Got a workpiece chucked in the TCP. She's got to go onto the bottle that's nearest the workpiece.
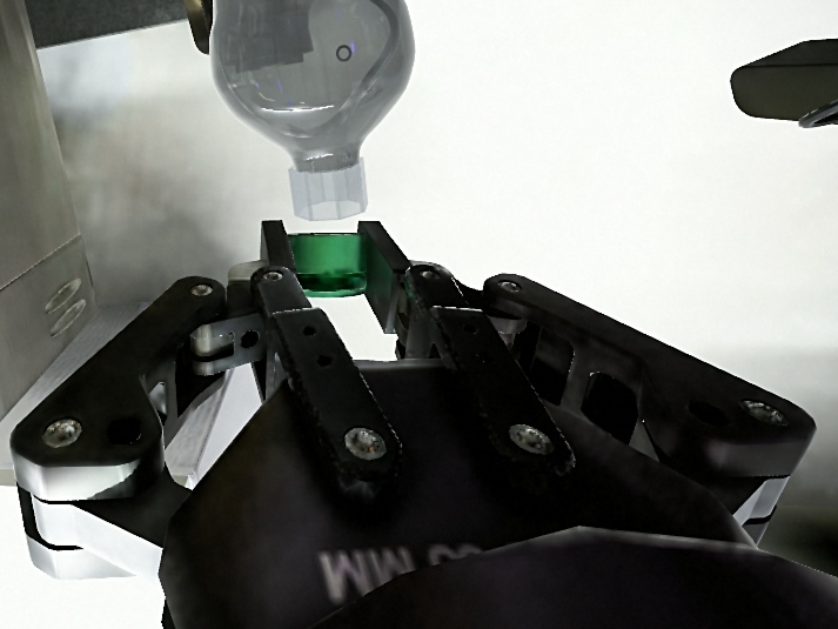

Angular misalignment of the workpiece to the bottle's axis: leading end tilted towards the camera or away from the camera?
Away
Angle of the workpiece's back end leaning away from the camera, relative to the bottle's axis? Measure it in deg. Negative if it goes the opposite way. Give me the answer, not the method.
-18
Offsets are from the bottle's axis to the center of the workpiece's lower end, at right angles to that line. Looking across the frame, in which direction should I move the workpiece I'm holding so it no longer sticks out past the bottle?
To the right.
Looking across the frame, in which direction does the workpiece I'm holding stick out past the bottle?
To the left.
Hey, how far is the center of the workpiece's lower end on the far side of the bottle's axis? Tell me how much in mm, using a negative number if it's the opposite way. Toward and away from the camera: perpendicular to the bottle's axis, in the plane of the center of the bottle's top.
0.4
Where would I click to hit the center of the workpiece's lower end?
(321, 233)
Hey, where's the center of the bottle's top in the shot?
(331, 209)
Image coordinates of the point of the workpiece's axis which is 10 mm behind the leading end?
(322, 262)
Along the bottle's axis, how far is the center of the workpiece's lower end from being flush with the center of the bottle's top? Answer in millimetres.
8.1 mm
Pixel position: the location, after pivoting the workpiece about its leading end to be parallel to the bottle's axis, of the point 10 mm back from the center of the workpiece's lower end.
(324, 260)
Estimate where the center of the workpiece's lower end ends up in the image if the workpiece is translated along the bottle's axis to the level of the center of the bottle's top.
(318, 210)
